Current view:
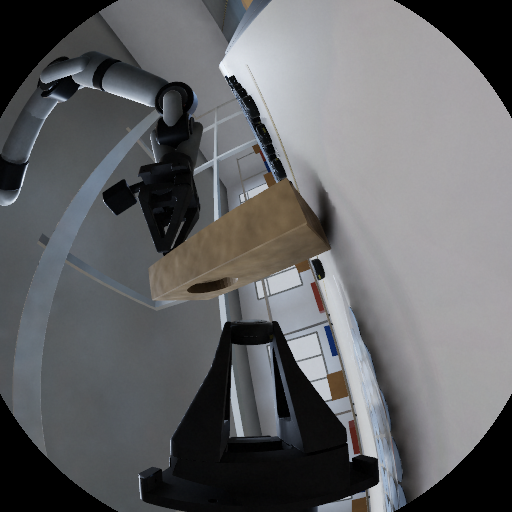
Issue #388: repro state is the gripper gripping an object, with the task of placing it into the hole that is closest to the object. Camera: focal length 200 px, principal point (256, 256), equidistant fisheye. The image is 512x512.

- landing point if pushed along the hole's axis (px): (238, 277)
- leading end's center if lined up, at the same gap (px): (222, 327)
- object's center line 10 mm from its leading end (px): (250, 336)
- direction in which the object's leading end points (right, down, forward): [-0.02, -0.97, 0.22]
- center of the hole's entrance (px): (212, 285)
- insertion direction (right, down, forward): [-0.27, -0.91, 0.32]
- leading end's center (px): (250, 320)
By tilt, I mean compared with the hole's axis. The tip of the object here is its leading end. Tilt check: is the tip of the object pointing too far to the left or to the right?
right
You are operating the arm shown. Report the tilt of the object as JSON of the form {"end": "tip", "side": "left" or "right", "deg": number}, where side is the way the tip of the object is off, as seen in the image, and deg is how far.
{"end": "tip", "side": "right", "deg": 14}
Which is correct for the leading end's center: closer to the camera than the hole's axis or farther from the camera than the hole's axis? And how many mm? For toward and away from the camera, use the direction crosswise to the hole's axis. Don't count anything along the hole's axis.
Unclear from this view: somewhere between 10.0 mm closer and 2.0 mm farther. A closer look or another angle would help.
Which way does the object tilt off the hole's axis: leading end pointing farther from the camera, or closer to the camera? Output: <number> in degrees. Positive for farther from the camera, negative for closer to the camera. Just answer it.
-8
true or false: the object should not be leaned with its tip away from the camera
false
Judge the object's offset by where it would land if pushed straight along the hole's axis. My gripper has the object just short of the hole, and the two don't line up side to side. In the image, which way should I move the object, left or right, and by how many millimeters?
Left, 17.9 mm
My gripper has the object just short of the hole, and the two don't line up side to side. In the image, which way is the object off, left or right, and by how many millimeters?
Right, 17.9 mm
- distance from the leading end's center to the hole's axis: 19.2 mm
